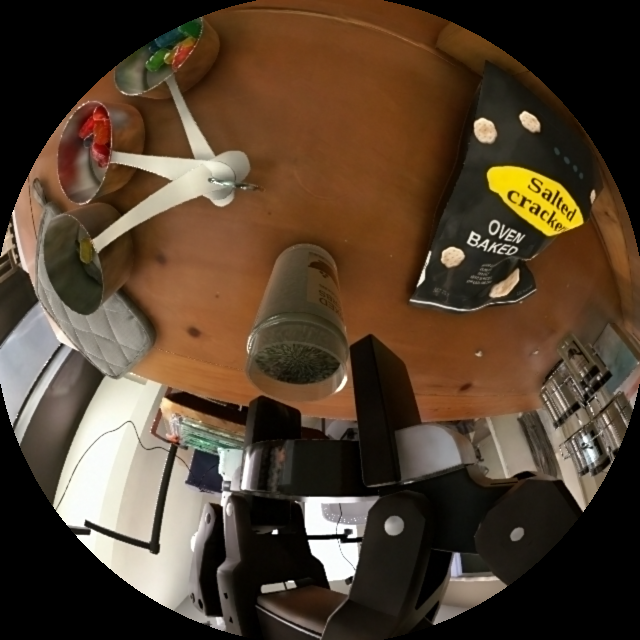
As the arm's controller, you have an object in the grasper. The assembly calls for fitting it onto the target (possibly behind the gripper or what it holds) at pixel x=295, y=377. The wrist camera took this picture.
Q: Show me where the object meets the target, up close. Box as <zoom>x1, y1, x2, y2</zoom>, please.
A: <zoom>140, 270, 420, 550</zoom>
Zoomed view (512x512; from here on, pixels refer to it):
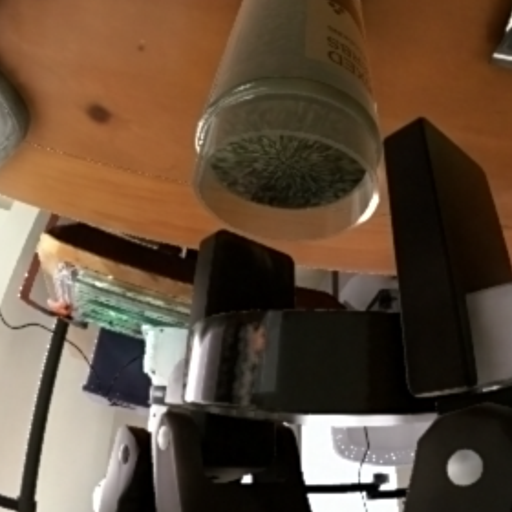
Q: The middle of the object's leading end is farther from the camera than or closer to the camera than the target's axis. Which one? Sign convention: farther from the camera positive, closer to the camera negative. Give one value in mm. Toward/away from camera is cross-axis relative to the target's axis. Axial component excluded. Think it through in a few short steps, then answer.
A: Leading end at [334, 349], target at [284, 196]
Gap along the axis ≈ 34.0 mm
Pushed straight on, it lands at [331, 185]
Its miss has a component of 12.7 px closer to the camera
Scale that way ≈ 2.85 px/mm
Offset = 12.7 / 2.85 = 4.5 mm
=> -4.5
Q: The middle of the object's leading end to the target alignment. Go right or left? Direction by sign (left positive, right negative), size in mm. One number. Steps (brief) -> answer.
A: Leading end at [334, 349], target at [284, 196]
Gap along the axis ≈ 34.0 mm
Pushed straight on, it lands at [331, 185]
Its miss has a component of 46.8 px right
Scale that way ≈ 4.8 px/mm
Offset = 46.8 / 4.8 = 9.8 mm
=> +9.8
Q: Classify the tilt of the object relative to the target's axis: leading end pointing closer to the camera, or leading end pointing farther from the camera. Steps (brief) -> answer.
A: If it were straight, the object would be seen about 75° from end-on
It's seen about 78° from end-on
Its tail end leans 78 - 75 = 3° farther from the camera, so its leading end points closer to the camera
=> Closer
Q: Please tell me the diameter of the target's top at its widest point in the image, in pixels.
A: 187 px
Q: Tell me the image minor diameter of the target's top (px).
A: 111 px
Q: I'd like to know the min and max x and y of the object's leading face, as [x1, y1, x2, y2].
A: [192, 307, 476, 370]
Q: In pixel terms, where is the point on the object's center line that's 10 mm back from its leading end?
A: [332, 408]
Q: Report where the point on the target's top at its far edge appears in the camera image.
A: [286, 243]
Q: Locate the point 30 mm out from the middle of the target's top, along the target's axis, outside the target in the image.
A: [275, 332]
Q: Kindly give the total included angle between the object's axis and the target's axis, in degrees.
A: 4°
